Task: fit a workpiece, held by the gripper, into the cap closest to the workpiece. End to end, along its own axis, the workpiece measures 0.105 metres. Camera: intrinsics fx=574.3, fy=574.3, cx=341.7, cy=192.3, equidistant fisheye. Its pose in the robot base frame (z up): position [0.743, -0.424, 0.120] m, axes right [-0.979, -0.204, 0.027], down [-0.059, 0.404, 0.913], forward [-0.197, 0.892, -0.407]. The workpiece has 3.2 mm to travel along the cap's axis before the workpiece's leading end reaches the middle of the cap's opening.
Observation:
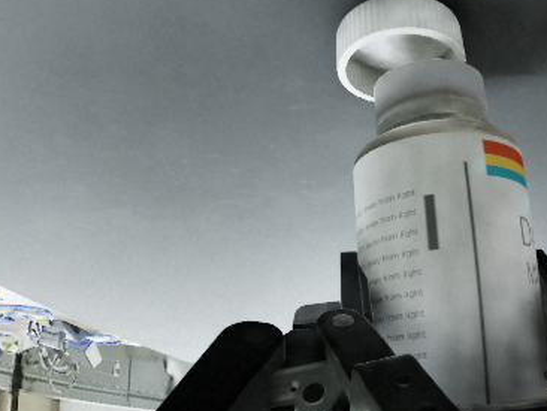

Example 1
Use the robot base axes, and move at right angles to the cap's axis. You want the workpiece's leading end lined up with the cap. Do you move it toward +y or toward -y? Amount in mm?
-y, 3.8 mm

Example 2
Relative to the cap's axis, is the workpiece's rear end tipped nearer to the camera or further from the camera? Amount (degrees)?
further, 5 deg

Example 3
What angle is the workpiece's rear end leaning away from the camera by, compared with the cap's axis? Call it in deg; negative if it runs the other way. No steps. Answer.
5

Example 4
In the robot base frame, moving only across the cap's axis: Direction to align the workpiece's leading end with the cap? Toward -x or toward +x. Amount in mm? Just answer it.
+x, 9.7 mm

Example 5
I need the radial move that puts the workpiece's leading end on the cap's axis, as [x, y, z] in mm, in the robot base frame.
[9.7, -3.8, 0.0]

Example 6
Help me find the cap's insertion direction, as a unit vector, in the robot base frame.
[0.00, 0.00, -1.00]

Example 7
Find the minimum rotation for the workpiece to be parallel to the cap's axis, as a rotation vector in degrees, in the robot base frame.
[5, 2, 0]

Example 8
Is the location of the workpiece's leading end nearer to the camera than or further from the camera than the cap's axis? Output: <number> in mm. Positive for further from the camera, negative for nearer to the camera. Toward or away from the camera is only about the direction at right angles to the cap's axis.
7.1

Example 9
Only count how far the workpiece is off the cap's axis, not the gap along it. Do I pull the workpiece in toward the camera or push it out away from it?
Pull it in toward the camera, 7.1 mm.

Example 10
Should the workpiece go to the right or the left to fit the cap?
It should go to the left.

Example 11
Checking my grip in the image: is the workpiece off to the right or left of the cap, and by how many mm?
Right, 7.6 mm
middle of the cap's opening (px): (401, 69)
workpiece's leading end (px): (428, 88)
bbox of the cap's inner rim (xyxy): [345, 33, 458, 100]
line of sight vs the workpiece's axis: 61 deg
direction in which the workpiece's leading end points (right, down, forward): [-0.04, -0.94, 0.33]
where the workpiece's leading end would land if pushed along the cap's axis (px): (427, 80)
